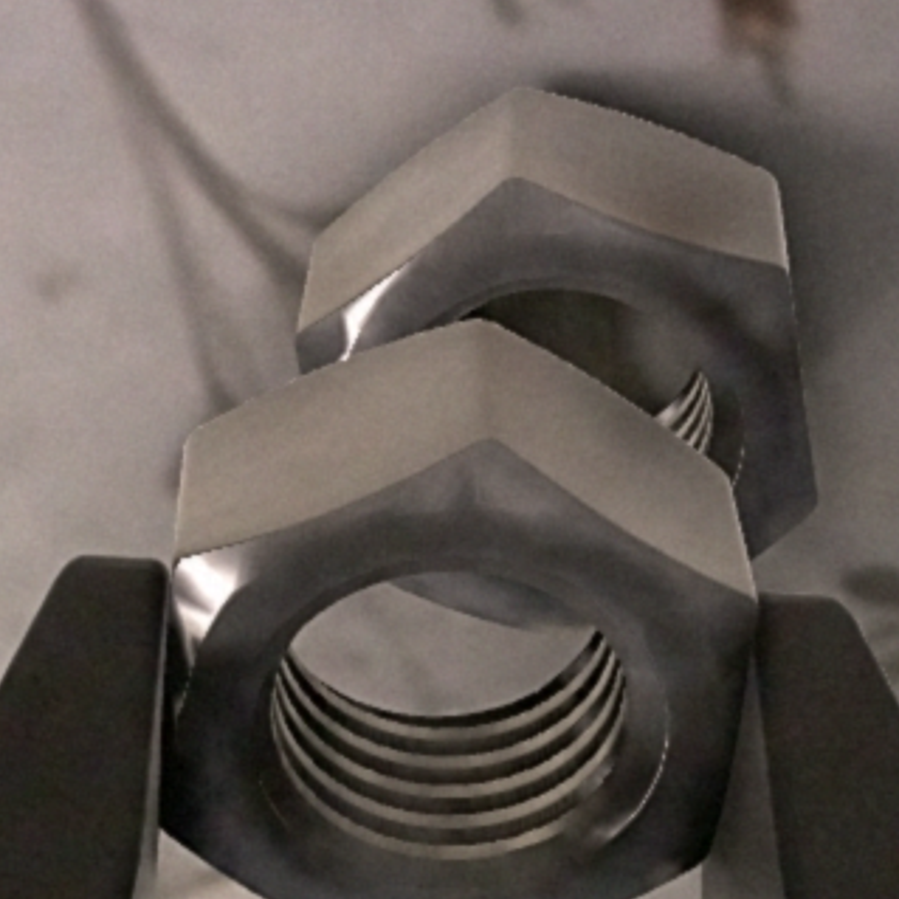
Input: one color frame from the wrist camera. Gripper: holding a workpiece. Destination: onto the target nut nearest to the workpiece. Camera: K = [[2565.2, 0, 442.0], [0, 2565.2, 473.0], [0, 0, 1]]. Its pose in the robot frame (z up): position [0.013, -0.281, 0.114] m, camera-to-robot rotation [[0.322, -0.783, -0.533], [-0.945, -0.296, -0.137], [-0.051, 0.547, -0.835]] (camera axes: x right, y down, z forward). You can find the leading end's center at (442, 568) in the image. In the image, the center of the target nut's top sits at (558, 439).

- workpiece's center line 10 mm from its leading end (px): (450, 707)
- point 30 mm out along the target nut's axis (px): (547, 875)
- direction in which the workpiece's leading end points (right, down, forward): [-0.03, -0.53, 0.85]
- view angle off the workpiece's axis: 34°
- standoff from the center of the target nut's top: 10.1 mm
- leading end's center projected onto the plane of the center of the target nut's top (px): (453, 442)

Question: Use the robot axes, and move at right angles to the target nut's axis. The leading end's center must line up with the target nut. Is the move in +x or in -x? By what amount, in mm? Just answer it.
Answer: +x, 1.9 mm

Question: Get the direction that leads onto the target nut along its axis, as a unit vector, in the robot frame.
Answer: [0.00, 0.00, -1.00]

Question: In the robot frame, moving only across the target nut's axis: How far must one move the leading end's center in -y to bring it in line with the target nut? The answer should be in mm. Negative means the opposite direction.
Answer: 4.5

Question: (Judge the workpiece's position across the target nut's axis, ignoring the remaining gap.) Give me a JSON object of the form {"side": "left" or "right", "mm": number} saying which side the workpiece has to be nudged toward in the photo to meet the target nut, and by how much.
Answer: {"side": "right", "mm": 4.9}

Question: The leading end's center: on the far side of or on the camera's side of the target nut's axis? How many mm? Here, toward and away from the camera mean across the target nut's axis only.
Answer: far side, 0.5 mm

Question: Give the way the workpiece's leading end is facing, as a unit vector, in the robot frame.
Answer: [-0.05, 0.07, -1.00]

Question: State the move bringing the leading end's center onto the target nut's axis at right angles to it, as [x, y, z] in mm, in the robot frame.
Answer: [1.9, -4.5, 0.0]

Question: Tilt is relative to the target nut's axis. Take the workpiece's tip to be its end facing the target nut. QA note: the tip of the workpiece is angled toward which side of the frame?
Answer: Left

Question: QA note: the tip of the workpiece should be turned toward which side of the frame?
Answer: Right
